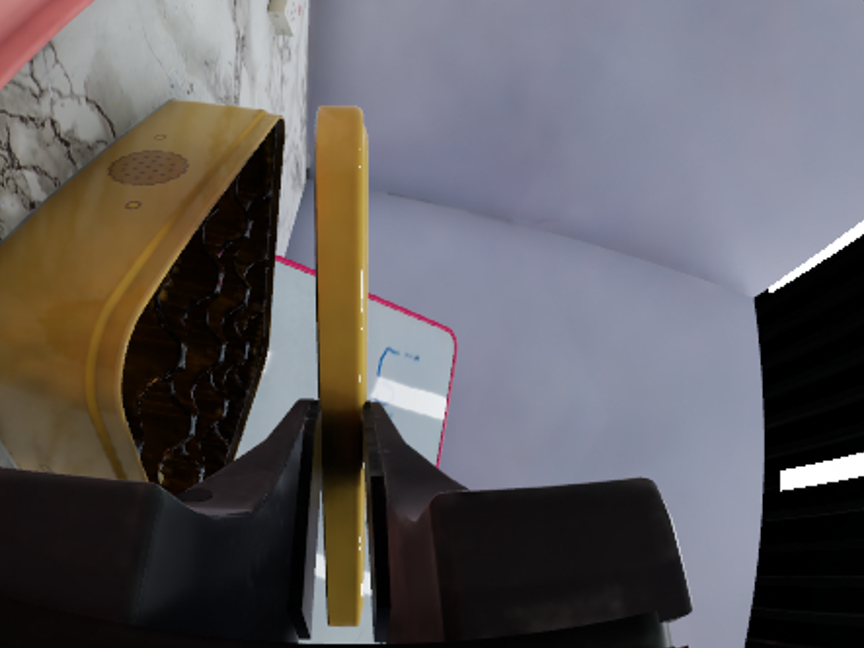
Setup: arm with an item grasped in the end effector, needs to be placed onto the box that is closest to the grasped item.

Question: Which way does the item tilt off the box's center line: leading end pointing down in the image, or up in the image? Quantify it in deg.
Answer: down, 11.2°

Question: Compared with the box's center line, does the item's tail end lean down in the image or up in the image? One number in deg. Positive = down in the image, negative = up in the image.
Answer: -11.2

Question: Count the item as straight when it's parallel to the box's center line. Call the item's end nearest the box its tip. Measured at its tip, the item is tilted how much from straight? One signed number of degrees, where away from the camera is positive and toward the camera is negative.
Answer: +1.7°

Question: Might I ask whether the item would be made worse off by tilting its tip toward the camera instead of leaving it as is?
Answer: No

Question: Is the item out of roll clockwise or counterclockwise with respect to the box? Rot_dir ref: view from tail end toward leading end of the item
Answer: clockwise

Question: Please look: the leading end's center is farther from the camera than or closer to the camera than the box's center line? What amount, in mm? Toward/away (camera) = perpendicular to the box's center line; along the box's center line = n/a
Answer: Unclear from this view: probably between 16.0 mm closer and 2.0 mm farther. A closer look or another angle would help.

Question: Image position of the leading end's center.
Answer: (332, 344)

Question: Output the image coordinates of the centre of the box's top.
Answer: (230, 355)

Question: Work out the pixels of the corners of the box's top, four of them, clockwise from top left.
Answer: (288, 103), (269, 352), (192, 599), (105, 365)

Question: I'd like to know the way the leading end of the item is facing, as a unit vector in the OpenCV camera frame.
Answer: [-1.00, 0.00, 0.01]

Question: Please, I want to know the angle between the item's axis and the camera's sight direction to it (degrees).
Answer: 87.5°

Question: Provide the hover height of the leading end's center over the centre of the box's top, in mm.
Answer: 45.8 mm

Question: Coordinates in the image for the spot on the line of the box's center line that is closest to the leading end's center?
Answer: (326, 375)
